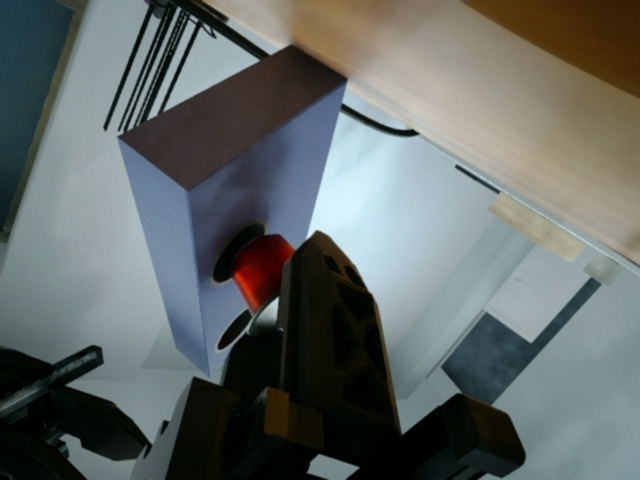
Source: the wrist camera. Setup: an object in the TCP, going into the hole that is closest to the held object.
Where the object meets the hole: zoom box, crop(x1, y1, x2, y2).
crop(210, 180, 340, 310)
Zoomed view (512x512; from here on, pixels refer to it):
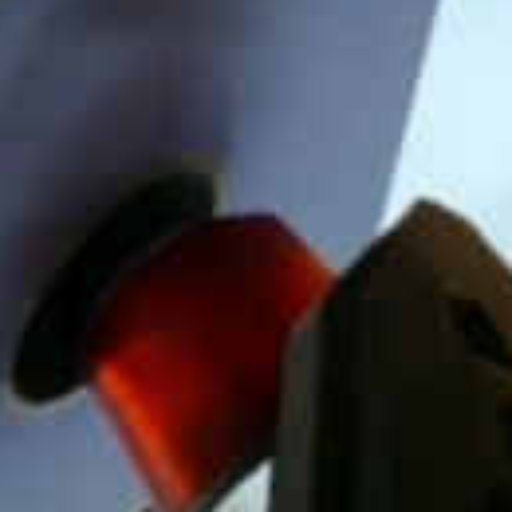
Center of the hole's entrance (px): [118, 287]
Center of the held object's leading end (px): [159, 267]
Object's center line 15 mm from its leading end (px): [249, 385]
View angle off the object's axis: 65°
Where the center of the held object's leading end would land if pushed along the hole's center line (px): [145, 256]
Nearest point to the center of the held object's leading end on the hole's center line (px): [132, 298]
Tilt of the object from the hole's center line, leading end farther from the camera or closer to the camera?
Farther
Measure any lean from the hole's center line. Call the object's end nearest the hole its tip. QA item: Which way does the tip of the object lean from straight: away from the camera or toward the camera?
The tip leans 5° away from the camera.
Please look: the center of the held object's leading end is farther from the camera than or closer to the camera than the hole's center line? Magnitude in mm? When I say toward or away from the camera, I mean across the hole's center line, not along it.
0 mm
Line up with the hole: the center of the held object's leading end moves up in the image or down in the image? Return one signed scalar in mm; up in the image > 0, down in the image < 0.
-4
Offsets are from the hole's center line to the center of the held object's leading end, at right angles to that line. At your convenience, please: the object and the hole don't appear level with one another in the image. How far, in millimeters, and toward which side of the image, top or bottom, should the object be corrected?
Toward the bottom, 4 mm
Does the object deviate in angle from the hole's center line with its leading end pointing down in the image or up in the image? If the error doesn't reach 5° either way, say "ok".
Up
